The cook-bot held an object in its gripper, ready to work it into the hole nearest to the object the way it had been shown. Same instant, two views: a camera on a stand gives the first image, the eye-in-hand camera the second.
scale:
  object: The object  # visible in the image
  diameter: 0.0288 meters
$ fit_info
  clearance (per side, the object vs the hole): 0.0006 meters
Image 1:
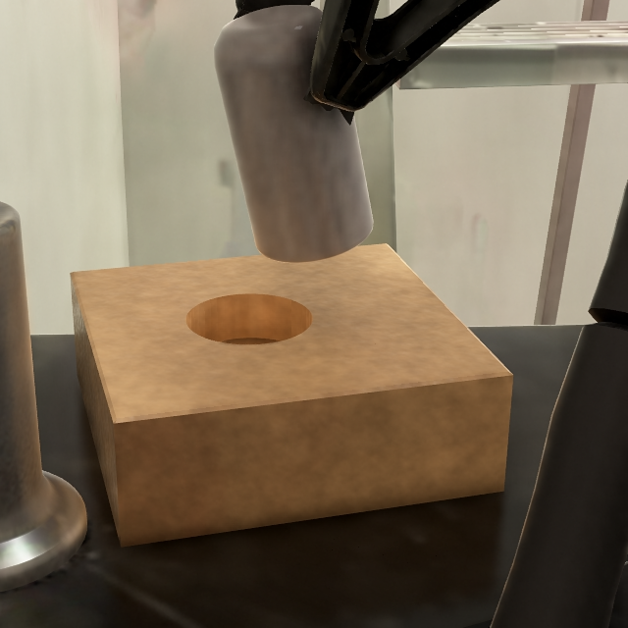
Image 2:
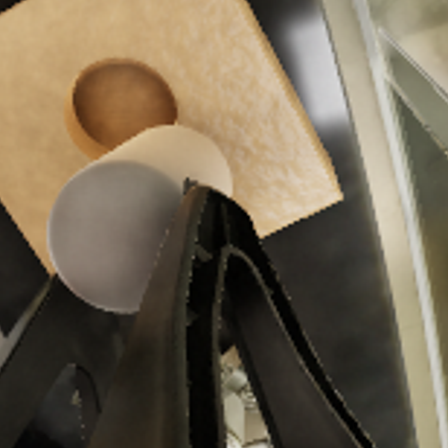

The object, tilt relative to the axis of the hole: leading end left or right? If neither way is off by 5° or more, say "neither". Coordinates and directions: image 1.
right

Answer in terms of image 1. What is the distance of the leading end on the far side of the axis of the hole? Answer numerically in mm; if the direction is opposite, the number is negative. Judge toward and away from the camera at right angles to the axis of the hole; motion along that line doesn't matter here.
11.6

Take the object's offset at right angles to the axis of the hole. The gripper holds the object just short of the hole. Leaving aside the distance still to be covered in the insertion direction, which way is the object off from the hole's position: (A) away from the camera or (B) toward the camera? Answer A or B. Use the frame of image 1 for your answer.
A

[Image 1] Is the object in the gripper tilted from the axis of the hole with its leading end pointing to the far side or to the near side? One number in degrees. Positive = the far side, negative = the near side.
4

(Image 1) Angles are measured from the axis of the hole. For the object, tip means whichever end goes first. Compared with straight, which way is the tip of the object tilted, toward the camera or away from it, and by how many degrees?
Away from the camera, 4°

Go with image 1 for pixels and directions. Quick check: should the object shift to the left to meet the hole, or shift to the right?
It should shift to the left.
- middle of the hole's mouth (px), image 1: [249, 318]
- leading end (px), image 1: [315, 238]
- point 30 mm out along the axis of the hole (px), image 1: [248, 197]
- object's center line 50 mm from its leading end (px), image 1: [274, 36]
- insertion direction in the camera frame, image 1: [-0.01, 0.92, 0.40]
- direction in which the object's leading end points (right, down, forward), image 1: [0.18, 0.87, 0.46]
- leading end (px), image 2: [173, 183]
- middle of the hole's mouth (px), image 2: [119, 114]
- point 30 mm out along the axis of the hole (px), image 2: [100, 153]
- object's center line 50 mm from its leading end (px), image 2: [119, 240]
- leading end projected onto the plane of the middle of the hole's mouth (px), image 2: [178, 160]
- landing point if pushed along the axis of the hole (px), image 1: [314, 299]

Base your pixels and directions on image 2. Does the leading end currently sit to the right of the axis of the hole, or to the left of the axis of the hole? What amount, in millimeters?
right, 18.2 mm

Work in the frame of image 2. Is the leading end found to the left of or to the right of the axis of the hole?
right
